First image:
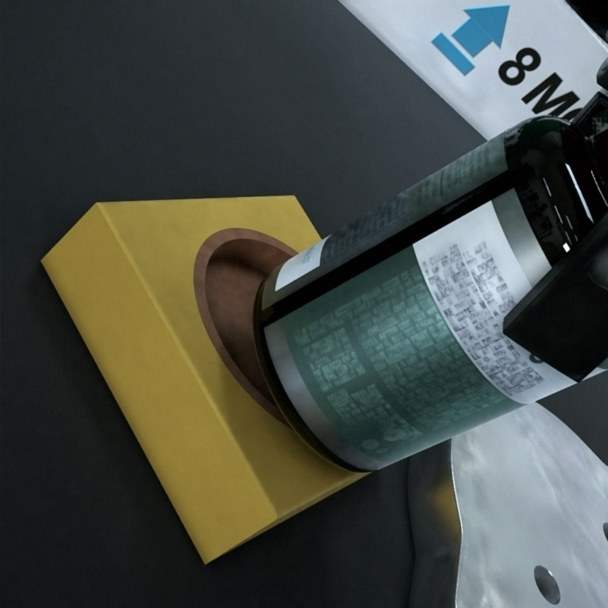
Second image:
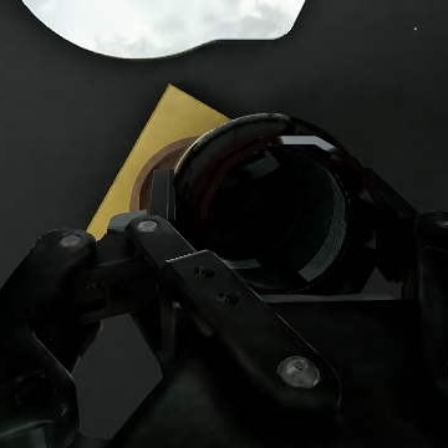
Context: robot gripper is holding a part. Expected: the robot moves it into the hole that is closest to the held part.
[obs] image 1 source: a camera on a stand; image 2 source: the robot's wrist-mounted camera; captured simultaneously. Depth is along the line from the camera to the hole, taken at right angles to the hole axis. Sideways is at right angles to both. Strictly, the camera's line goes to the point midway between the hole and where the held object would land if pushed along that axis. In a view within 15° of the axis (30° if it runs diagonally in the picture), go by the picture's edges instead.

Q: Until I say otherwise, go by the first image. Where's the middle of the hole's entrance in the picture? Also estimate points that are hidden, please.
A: [293, 330]
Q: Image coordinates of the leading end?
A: [318, 371]
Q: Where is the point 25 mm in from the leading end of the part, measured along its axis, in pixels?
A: [389, 335]
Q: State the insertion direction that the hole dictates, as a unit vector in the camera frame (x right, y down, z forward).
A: [-0.68, 0.53, 0.51]
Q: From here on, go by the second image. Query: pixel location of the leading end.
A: [232, 191]
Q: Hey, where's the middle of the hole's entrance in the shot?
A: [203, 209]
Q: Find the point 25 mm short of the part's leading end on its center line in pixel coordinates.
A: [240, 196]
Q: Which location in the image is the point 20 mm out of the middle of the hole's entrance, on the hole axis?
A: [206, 220]
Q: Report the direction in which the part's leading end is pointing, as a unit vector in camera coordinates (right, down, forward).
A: [-0.01, 0.01, 1.00]
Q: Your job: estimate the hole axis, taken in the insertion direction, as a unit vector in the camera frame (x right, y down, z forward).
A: [-0.02, -0.14, 0.99]
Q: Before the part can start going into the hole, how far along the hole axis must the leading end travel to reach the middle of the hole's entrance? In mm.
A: 4.7 mm
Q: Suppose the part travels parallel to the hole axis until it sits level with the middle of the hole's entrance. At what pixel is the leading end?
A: [231, 189]
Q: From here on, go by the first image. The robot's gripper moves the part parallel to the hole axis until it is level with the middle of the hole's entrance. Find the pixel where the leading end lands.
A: [307, 380]
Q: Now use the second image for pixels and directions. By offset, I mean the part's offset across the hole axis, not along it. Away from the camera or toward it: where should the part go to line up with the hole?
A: Away from it
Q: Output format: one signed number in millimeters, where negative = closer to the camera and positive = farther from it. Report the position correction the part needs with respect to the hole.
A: 3.6
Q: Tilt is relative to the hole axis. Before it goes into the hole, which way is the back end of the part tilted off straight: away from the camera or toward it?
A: The back end is tilted 8° toward the camera.
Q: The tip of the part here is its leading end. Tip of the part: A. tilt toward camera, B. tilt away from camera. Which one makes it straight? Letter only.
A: A
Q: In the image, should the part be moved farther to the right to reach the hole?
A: No
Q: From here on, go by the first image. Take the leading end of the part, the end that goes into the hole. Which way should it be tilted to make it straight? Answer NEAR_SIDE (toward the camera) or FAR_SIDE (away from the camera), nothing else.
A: FAR_SIDE
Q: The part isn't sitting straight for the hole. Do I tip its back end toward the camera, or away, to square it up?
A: Toward
